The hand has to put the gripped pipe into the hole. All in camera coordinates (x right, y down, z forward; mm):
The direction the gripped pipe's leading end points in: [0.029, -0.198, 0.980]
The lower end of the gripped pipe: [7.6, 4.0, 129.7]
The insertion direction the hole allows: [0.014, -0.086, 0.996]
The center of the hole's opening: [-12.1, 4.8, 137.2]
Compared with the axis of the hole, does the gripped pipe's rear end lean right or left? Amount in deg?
left, 1 degree
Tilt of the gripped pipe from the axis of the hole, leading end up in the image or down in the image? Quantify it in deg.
up, 6 degrees
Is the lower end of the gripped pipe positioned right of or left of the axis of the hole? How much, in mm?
right, 19.8 mm
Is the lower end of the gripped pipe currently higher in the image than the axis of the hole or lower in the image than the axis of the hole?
higher
